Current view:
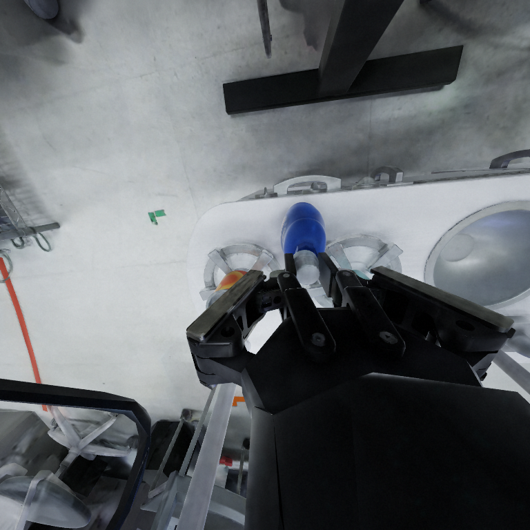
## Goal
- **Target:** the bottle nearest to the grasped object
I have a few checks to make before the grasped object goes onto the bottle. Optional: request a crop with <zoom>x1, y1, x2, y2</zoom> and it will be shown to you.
<zoom>270, 220, 370, 320</zoom>
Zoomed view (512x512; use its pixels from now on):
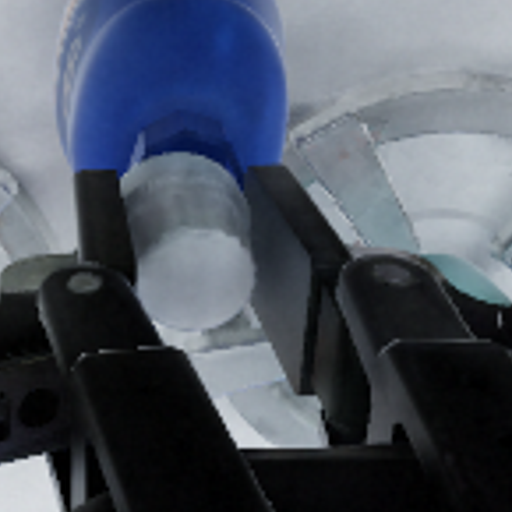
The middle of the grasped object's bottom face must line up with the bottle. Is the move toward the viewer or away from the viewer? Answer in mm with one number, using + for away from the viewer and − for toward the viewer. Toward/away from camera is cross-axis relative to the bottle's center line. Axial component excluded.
-4.8
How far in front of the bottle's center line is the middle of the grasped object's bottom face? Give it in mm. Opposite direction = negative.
-4.8
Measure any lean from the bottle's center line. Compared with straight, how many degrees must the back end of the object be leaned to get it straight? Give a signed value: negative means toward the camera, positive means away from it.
-3°
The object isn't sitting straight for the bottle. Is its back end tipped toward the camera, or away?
Away
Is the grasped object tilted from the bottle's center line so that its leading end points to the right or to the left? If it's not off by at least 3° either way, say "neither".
Left
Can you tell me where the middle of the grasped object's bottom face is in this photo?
(173, 216)
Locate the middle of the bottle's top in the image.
(187, 181)
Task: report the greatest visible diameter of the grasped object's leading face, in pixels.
143
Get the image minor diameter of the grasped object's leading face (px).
124
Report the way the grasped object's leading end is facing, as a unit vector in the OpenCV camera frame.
[0.03, -0.44, 0.90]
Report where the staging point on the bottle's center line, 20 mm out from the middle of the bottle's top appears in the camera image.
(197, 227)
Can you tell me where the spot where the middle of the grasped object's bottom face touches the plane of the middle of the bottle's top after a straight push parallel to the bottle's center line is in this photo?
(172, 210)
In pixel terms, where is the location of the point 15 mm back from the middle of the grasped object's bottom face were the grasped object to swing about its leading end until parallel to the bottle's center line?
(179, 253)
